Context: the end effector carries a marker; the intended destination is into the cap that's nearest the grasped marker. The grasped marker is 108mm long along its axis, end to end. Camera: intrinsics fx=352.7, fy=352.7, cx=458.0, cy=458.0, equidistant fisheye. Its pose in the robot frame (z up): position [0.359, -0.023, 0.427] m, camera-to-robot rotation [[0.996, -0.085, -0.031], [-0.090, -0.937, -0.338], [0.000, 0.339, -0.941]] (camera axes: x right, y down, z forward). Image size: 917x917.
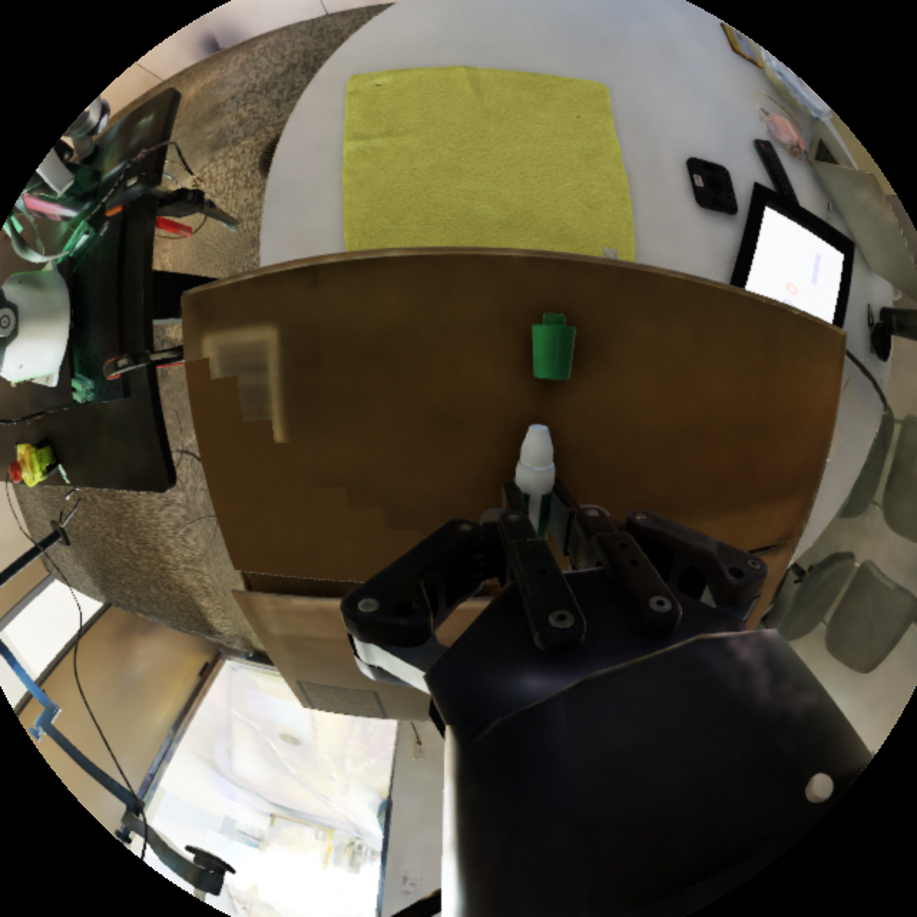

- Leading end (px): [538, 427]
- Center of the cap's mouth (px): [551, 377]
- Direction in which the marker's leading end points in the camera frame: [0.00, -0.93, -0.36]
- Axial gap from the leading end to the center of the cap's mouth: 0.021 m
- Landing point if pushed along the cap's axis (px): [541, 378]
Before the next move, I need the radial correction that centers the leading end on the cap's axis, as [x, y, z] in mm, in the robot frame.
[6.4, -0.7, -8.1]
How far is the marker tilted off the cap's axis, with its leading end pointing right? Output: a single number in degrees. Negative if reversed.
0
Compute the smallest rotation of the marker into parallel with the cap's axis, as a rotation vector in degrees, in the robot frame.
[-1, 0, -1]
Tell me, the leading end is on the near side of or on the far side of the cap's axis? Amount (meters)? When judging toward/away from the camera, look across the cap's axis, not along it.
Unclear from this view: somewhere between 0.019 m to the near side and 0.007 m to the far side. I'd look again from closer, or from another side.
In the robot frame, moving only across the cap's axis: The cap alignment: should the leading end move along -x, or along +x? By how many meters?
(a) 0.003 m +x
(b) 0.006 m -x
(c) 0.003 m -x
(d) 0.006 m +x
d
